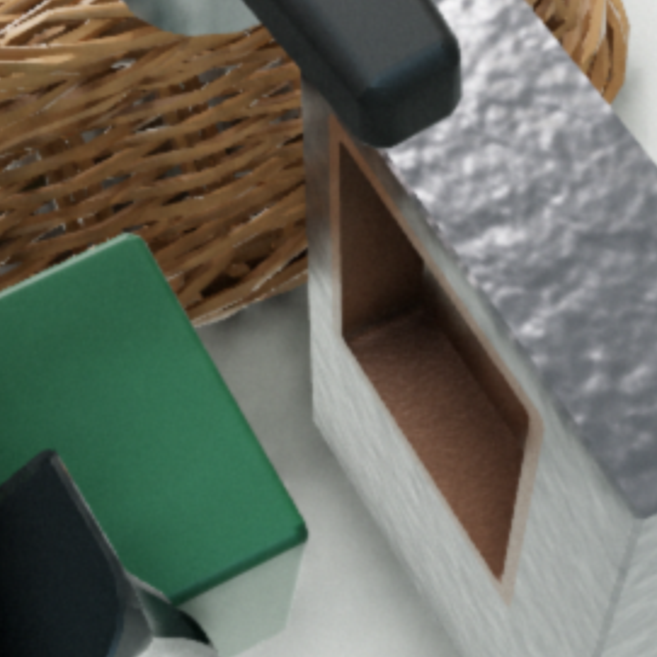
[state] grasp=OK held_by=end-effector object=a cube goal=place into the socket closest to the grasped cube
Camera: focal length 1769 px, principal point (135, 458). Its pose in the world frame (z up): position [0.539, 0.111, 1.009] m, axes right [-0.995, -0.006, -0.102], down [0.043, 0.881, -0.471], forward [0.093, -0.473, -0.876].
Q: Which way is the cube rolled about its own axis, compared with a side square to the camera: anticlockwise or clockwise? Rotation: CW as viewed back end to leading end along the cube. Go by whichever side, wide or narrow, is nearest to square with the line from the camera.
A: anticlockwise

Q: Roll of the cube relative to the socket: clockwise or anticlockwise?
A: clockwise

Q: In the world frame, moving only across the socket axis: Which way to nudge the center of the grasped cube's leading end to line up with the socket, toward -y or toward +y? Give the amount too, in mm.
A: +y, 1.2 mm

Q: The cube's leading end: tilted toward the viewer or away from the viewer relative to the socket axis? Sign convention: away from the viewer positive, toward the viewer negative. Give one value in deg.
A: 0.7

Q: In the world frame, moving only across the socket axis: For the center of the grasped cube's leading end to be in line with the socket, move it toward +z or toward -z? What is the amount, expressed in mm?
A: -z, 5.1 mm

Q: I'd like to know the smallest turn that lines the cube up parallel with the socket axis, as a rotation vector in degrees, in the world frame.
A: [0, 0, -2]

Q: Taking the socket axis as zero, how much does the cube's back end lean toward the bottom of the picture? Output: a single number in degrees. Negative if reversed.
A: 1.5

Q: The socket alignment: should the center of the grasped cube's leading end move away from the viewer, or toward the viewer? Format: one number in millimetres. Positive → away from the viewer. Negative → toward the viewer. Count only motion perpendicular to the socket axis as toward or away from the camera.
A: 3.9

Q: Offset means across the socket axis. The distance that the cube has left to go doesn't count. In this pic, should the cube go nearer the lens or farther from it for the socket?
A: Farther

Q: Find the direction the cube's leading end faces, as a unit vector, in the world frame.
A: [-0.89, -0.45, 0.00]

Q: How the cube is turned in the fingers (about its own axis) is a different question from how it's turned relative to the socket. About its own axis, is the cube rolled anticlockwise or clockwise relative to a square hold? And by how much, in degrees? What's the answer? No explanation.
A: clockwise, 9.3°

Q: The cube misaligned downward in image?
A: No
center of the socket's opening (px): (423, 370)
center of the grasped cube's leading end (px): (219, 438)
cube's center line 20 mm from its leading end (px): (95, 500)
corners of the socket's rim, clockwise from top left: (339, 136), (530, 415), (500, 586), (341, 336)
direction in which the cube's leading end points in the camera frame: [0.89, -0.44, 0.13]
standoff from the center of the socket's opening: 32.7 mm
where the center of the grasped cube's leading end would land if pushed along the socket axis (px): (420, 346)
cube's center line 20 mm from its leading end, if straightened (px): (93, 496)
